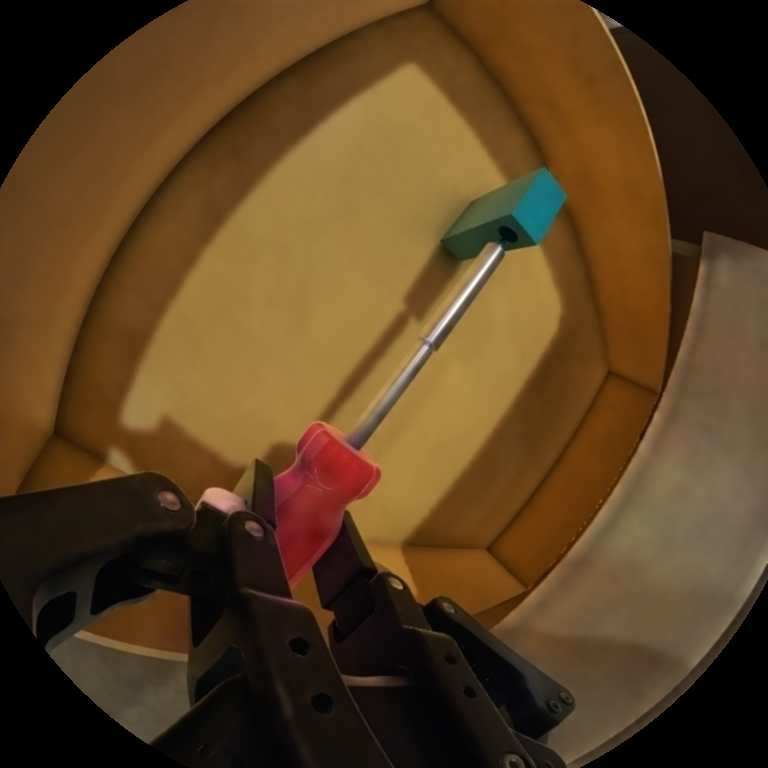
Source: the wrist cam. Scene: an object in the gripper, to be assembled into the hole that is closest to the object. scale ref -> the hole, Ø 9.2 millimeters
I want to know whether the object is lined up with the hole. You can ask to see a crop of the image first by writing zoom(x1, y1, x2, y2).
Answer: zoom(460, 200, 560, 300)
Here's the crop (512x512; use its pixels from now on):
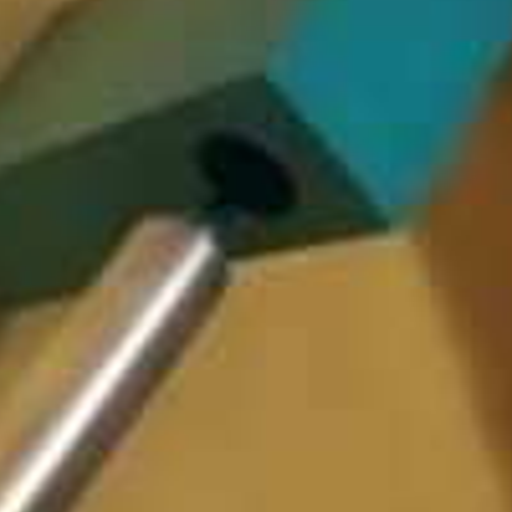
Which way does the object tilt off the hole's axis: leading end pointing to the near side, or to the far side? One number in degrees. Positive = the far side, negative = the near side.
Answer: 7
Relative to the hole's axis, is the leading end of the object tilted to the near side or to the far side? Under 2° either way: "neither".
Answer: Far side
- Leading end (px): (222,203)
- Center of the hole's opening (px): (245,176)
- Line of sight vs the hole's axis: 55°
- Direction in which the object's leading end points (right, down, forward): [0.60, -0.80, 0.08]
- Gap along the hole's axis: 3.4 mm
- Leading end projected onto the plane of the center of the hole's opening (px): (241,175)
